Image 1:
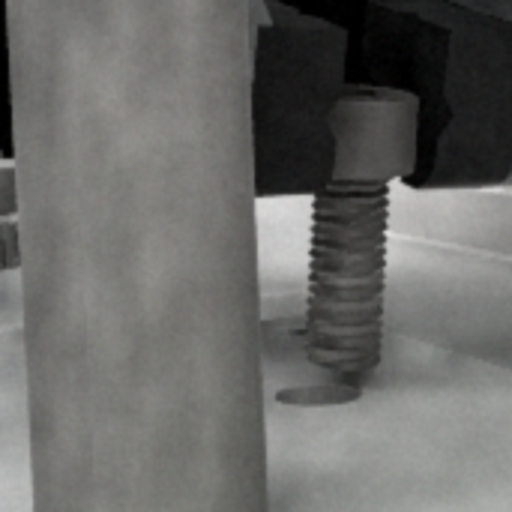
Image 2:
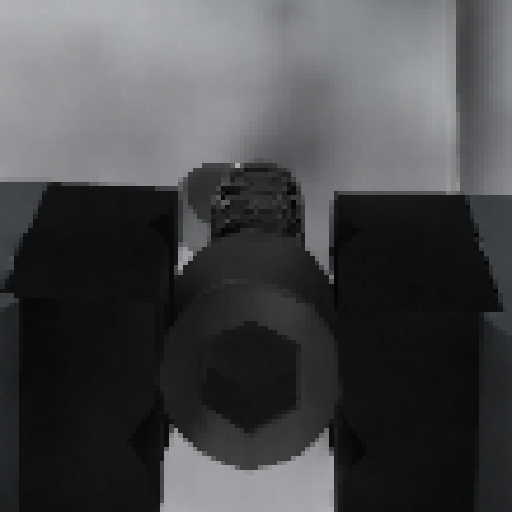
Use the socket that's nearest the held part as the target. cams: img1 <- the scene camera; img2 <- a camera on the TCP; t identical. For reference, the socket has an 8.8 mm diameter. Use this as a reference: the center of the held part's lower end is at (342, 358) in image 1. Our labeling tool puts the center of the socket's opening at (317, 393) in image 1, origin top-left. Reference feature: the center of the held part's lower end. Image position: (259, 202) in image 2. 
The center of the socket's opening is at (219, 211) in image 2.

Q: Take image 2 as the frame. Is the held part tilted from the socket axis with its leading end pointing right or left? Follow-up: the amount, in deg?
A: Left, 4°
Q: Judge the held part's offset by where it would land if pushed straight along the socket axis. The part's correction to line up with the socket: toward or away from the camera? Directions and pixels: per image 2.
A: Away
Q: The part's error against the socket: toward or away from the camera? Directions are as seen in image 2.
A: Toward
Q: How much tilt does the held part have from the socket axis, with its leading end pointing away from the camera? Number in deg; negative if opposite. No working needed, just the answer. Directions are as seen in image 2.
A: -6
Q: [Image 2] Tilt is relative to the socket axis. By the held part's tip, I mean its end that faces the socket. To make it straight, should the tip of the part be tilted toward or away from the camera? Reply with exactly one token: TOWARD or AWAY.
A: AWAY
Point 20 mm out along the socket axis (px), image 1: (309, 201)
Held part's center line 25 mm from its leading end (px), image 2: (251, 348)
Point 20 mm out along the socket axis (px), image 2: (196, 287)
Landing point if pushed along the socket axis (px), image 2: (260, 193)
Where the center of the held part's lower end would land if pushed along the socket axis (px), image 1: (343, 385)
